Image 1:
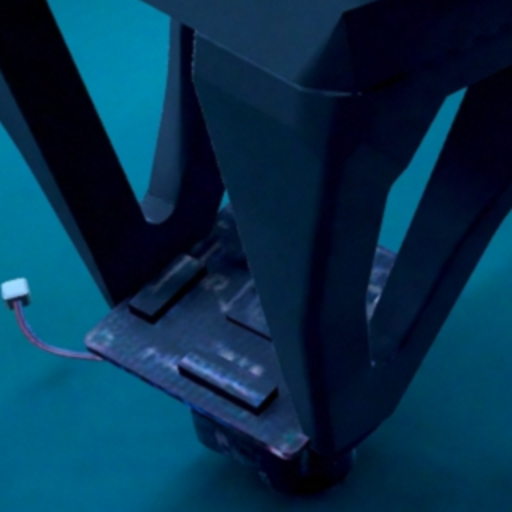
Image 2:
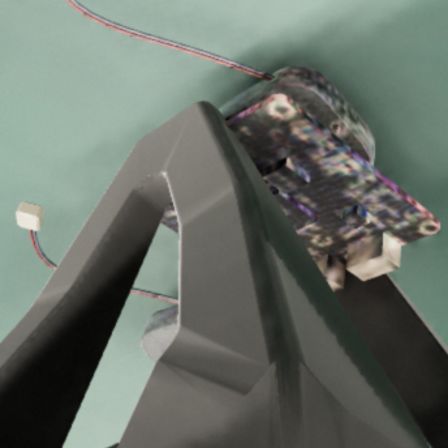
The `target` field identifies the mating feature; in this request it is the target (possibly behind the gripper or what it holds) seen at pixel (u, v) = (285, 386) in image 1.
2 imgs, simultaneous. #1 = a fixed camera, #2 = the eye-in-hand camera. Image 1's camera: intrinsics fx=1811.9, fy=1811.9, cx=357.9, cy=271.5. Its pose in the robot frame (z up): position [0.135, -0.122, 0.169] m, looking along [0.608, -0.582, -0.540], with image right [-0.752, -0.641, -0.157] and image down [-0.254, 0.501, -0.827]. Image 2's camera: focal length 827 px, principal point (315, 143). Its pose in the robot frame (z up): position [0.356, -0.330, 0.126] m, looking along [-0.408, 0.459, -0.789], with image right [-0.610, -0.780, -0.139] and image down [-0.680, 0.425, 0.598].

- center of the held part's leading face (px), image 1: (269, 319)
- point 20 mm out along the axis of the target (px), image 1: (260, 272)
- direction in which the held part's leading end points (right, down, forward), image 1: [0.08, 0.70, 0.71]
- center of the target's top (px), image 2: (291, 153)
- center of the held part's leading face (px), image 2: (278, 201)
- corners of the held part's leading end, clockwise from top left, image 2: (114, 182), (281, 86), (443, 219), (275, 284)
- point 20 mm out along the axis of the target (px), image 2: (270, 233)
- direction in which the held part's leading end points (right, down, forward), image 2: [0.10, -0.76, 0.64]
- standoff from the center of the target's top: 12.1 mm
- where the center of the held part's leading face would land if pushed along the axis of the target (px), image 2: (290, 155)
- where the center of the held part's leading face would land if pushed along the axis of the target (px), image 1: (285, 387)
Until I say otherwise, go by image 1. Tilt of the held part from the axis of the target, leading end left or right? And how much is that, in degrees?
left, 2°
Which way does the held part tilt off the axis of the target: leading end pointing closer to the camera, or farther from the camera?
farther
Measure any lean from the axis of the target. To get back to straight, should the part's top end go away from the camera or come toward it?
Away
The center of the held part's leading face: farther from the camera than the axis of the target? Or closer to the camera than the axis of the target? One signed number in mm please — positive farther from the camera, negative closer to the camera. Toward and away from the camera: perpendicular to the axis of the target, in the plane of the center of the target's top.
-0.3
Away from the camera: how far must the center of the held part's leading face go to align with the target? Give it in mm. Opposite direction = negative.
0.3
